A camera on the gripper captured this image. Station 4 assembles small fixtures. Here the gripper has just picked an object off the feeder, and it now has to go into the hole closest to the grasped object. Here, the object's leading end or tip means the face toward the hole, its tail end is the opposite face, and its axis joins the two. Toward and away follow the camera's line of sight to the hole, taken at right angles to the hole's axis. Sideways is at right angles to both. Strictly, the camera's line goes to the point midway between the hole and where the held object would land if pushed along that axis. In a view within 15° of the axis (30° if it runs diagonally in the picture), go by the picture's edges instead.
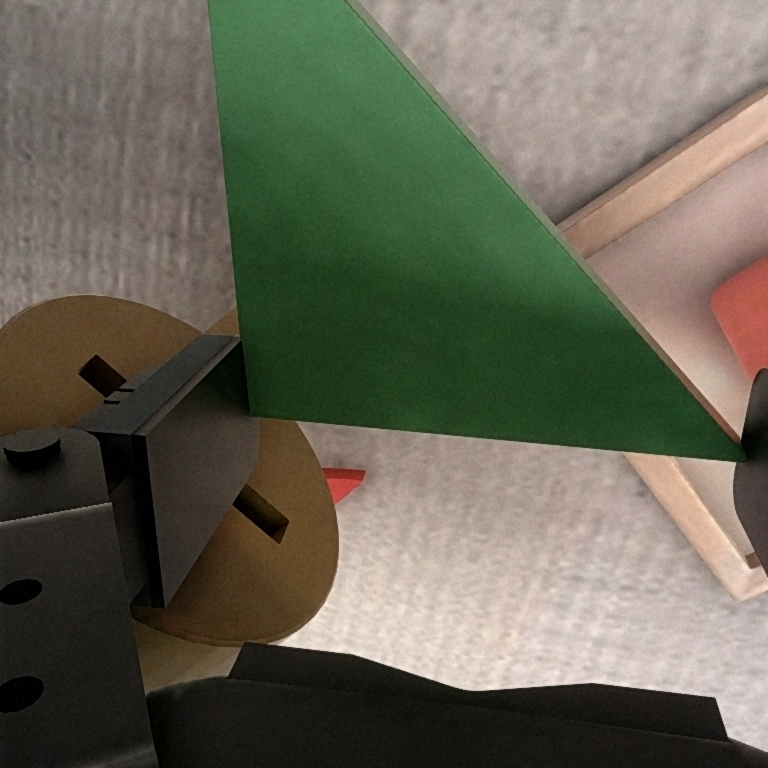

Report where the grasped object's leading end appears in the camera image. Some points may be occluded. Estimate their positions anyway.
[253, 405]
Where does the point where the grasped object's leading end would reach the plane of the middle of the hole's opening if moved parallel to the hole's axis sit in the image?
[186, 468]
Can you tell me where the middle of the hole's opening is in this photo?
[189, 450]
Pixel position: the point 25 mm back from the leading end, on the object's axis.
[367, 309]
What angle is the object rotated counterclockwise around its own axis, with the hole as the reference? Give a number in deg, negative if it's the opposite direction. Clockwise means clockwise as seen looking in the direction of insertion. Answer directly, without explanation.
2
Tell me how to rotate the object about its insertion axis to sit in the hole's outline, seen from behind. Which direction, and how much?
Clockwise, 2 degrees
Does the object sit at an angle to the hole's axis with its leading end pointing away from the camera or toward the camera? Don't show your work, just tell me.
away
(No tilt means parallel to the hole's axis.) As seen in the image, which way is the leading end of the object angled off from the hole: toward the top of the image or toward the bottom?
top
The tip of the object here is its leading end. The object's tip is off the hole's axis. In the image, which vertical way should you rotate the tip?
Down
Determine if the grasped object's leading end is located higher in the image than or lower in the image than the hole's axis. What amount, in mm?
2 mm lower
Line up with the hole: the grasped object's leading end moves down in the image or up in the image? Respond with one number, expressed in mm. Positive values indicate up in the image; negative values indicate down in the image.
2
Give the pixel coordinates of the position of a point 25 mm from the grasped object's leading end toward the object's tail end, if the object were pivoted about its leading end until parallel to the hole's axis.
[365, 301]
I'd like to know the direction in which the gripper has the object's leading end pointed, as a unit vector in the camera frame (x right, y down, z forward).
[-0.71, 0.55, 0.45]
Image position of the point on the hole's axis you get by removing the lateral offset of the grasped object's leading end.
[254, 389]
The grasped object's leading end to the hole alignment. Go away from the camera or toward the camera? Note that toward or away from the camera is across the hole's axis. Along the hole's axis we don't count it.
away
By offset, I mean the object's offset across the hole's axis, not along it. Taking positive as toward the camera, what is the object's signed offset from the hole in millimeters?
+4 mm
